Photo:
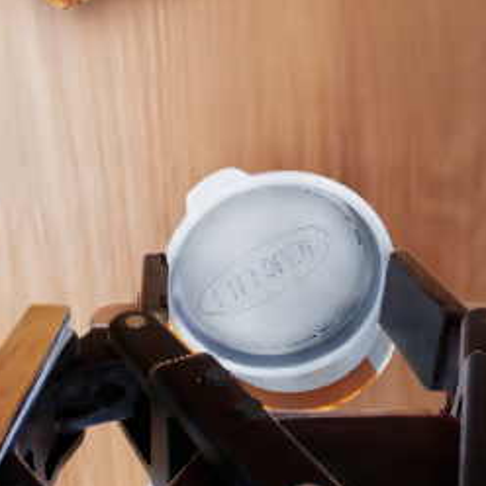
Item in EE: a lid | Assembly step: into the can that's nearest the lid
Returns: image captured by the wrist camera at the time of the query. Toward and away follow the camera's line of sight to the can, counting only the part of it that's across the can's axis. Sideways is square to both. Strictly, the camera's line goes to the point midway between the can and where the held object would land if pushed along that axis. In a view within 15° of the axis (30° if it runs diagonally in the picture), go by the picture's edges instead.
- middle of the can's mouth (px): (296, 328)
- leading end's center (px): (269, 270)
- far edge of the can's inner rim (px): (329, 406)
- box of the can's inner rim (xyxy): [203, 239, 395, 411]
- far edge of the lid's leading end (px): (303, 347)
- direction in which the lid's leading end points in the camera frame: [0.06, -0.39, 0.92]
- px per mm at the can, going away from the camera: 2.8
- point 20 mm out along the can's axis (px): (308, 356)
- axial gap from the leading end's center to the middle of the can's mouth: 8.7 mm
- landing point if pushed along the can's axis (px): (266, 261)
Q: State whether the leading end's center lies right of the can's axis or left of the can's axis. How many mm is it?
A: left, 0.4 mm
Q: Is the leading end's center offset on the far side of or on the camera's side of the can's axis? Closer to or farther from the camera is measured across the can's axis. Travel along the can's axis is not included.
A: camera's side
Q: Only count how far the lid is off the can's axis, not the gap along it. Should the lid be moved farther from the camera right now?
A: Yes
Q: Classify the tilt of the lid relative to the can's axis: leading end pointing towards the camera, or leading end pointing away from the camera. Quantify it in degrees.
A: towards, 8 degrees
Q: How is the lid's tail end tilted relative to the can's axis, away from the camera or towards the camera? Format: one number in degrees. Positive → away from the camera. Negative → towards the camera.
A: +8
